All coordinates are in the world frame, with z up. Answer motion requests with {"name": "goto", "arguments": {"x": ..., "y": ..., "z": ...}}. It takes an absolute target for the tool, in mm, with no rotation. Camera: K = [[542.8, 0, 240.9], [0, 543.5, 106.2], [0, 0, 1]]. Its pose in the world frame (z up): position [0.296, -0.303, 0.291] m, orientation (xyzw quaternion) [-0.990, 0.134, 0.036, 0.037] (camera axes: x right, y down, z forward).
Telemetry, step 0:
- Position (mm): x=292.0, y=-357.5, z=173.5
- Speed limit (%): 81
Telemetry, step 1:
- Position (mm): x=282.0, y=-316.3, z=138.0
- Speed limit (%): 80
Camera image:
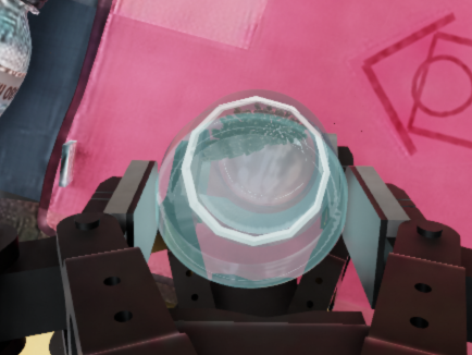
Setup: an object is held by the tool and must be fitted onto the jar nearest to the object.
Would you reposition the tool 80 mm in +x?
{"name": "goto", "arguments": {"x": 362.0, "y": -316.3, "z": 138.0}}

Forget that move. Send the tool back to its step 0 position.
{"name": "goto", "arguments": {"x": 292.0, "y": -357.5, "z": 173.5}}

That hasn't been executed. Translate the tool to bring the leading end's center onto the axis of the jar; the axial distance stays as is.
{"name": "goto", "arguments": {"x": 283.6, "y": -312.4, "z": 138.0}}
